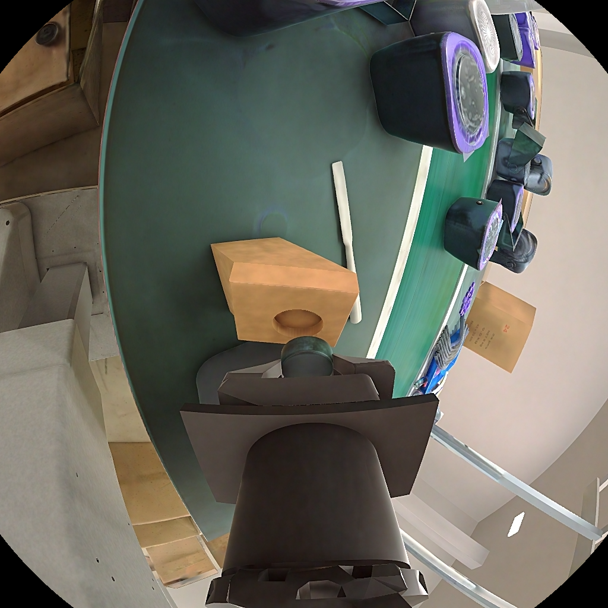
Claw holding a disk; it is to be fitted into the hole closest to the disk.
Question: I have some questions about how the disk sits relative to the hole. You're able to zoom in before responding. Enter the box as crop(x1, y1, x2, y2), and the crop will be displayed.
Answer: crop(240, 290, 350, 400)
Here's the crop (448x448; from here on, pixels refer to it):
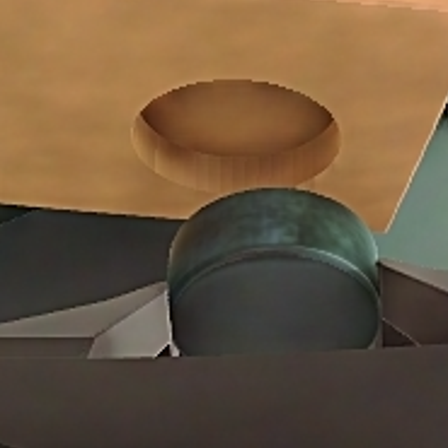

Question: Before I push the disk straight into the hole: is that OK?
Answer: Not yet. Tilt the disk's back end 16° further from the camera, pivoting on its leading end. Shift the disk 7.4 mm to the left and 5.5 mm nearer to the camera. Then push it straight in.

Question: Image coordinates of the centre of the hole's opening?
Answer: (236, 141)

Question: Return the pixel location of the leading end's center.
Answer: (273, 262)

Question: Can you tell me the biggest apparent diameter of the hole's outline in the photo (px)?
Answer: 209 px

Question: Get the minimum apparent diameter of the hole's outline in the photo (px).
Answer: 115 px

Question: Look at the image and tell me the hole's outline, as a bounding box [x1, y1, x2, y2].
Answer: [131, 79, 340, 194]

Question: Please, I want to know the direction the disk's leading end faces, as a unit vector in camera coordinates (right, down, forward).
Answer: [-0.01, -0.58, 0.81]

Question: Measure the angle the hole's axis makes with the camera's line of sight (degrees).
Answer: 57°

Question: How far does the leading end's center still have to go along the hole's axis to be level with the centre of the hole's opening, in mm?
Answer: 23.0 mm

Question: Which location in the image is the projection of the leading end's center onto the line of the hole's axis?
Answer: (232, 247)

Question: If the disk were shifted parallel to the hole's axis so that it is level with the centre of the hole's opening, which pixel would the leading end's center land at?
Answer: (273, 157)

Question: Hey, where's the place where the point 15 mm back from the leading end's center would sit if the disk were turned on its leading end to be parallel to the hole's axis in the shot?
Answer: (272, 336)

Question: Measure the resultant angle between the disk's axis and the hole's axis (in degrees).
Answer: 17°
